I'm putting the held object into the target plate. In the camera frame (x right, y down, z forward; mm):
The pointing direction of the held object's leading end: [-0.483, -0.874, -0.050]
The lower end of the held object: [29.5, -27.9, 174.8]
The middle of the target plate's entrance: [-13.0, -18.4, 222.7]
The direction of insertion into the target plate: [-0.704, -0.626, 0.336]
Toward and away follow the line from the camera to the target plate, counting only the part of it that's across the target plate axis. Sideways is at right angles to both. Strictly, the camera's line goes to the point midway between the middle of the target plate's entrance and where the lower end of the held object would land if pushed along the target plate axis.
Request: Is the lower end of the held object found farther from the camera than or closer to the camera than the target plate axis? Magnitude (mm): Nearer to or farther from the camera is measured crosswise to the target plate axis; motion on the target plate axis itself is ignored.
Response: closer, 32 mm
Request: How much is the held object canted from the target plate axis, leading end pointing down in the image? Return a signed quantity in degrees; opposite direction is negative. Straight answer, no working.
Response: -22
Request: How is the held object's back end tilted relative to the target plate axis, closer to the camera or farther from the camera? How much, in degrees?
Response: farther, 20°
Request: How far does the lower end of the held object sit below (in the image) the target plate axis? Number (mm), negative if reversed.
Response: -40
